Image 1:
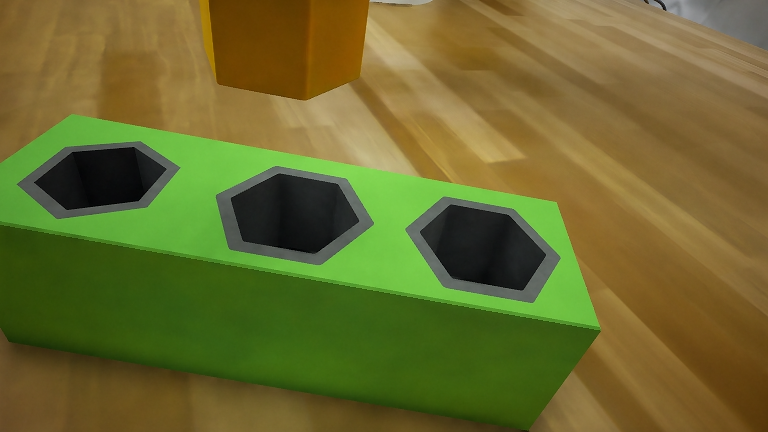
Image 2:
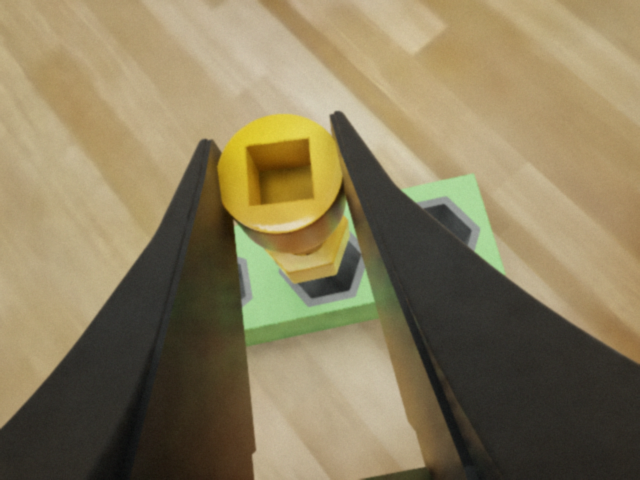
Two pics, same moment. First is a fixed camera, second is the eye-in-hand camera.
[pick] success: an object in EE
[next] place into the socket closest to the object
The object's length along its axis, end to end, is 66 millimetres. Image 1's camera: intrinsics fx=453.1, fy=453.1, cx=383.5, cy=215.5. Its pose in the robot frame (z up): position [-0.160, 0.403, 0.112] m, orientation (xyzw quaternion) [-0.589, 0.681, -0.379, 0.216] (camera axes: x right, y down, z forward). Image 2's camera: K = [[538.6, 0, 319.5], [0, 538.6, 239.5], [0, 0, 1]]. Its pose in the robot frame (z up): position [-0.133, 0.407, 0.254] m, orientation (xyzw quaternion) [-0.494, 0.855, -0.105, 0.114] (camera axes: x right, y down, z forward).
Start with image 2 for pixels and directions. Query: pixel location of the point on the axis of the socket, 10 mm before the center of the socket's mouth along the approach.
(321,255)
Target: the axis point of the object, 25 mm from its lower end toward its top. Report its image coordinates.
(300,223)
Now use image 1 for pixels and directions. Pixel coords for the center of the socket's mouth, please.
(295,209)
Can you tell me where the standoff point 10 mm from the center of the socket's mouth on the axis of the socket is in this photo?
(296,174)
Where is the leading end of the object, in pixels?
(282,64)
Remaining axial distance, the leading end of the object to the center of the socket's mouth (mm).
36 mm
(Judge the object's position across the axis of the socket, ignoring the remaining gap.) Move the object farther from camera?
Yes
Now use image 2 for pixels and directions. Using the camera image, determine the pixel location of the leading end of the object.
(308,244)
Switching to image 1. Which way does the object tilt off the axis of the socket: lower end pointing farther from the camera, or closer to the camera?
Farther
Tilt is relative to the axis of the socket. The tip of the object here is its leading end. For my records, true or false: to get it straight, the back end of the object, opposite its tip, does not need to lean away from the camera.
False
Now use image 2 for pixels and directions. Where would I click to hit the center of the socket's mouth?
(323,262)
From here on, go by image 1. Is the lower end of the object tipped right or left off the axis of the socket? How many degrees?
0.3 degrees right
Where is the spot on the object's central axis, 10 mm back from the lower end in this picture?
(283,7)
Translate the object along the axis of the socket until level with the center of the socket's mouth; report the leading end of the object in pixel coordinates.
(280,213)
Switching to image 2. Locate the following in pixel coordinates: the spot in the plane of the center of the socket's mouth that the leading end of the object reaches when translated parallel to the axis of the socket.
(318,269)
